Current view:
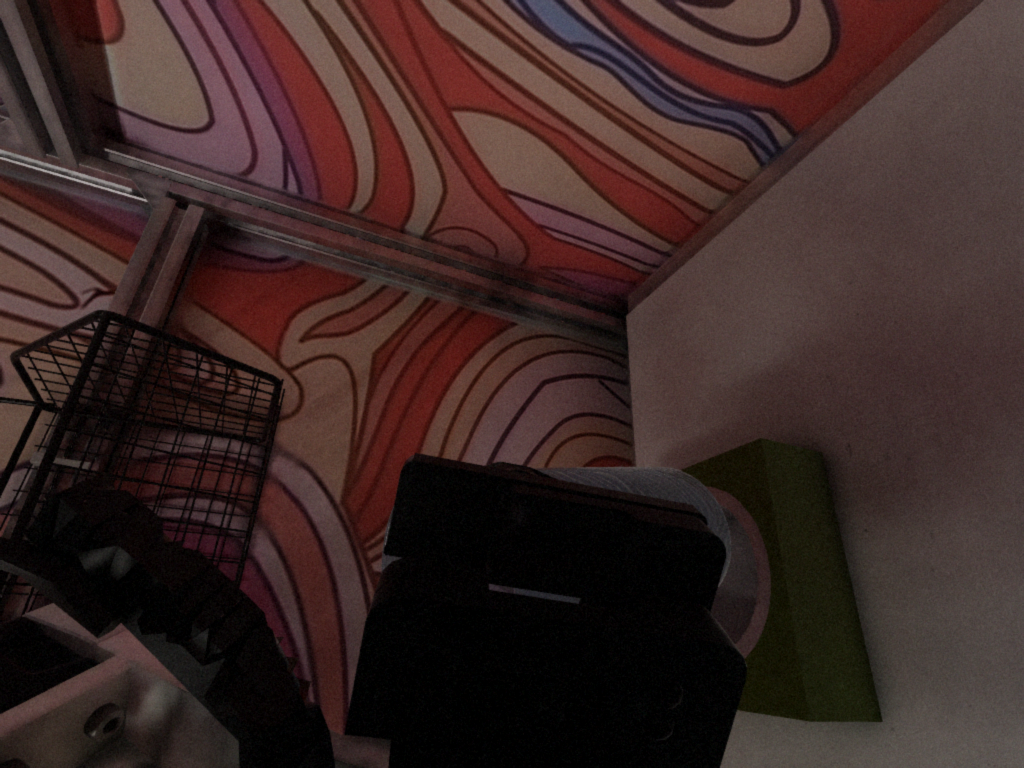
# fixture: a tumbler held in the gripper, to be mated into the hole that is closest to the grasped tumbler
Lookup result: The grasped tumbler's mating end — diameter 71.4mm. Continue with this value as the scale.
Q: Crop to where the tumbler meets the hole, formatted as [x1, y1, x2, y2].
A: [550, 380, 890, 720]
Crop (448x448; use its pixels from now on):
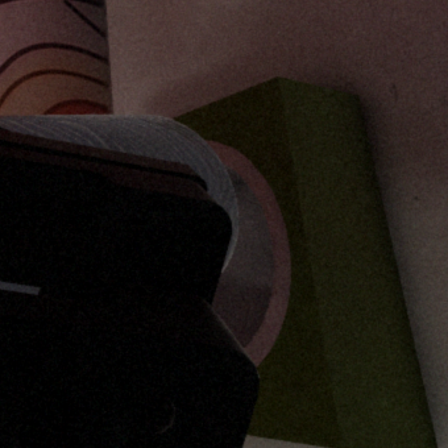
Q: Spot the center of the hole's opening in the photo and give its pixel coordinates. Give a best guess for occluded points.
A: (198, 254)
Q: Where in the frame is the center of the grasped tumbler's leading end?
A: (155, 201)
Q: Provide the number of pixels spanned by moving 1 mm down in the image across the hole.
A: 2.7
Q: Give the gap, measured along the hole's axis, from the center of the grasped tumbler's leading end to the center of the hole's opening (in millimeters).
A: 19.7
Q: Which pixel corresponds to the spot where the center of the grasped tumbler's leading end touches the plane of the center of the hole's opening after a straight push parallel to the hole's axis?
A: (196, 207)
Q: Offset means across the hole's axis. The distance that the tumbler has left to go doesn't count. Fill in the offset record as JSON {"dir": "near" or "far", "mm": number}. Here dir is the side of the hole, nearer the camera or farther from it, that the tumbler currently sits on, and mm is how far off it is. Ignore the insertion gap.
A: {"dir": "far", "mm": 1.9}
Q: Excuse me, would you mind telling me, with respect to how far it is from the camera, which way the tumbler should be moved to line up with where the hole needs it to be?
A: Nearer the camera
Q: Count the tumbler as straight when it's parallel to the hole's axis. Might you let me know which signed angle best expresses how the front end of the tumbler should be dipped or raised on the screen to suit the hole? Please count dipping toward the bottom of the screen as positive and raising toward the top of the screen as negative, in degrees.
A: +13°
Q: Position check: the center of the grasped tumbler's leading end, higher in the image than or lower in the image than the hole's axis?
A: higher
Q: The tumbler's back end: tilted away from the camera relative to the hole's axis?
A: no
